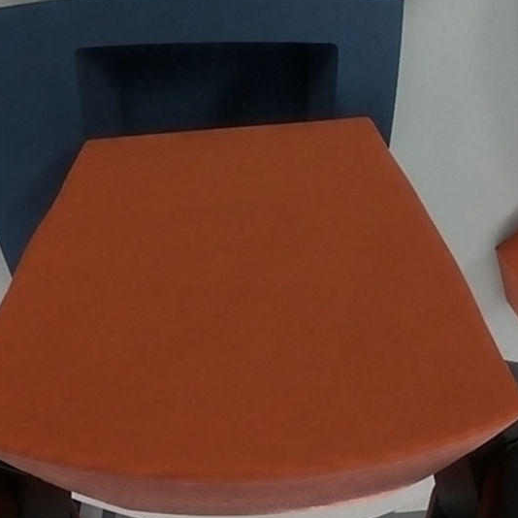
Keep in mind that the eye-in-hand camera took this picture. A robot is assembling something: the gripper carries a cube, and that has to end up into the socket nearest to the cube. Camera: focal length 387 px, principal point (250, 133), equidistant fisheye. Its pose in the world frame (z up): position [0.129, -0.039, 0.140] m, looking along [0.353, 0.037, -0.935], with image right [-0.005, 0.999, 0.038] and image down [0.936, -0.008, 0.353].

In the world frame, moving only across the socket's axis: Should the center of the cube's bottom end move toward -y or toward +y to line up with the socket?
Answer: -y
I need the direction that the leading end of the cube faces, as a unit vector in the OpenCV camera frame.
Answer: [-0.04, -0.50, 0.86]
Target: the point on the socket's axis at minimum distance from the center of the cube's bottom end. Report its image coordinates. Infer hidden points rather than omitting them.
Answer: (205, 187)
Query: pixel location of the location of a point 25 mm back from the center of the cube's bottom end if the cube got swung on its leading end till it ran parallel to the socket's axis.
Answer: (240, 311)
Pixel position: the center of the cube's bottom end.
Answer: (238, 237)
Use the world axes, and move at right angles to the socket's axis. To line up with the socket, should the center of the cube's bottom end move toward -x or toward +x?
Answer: -x
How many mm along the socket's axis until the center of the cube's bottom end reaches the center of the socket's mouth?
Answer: 7 mm
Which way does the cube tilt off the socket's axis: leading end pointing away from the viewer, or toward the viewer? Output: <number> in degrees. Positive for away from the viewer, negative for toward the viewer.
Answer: -9
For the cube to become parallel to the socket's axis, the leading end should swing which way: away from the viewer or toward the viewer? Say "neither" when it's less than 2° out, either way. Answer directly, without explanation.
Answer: away
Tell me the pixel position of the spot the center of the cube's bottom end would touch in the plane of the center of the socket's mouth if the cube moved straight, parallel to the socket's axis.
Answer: (238, 221)
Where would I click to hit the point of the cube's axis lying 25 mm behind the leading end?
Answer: (241, 323)
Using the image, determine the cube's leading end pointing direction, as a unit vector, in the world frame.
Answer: [-0.17, -0.01, -0.99]
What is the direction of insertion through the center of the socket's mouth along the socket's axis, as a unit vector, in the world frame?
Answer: [0.00, 0.00, -1.00]
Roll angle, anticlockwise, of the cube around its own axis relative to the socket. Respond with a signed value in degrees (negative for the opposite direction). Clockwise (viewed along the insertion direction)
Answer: 5
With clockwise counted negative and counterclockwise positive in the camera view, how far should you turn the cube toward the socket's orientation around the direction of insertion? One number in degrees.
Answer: -5°
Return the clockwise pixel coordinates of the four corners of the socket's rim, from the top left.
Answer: (73, 47), (339, 43), (317, 269), (110, 269)
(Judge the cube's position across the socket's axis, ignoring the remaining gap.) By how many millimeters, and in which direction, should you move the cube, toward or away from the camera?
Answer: 14 mm toward the camera
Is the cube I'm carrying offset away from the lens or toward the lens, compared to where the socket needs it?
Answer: It's offset away from the lens.
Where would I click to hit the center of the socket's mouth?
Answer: (207, 173)
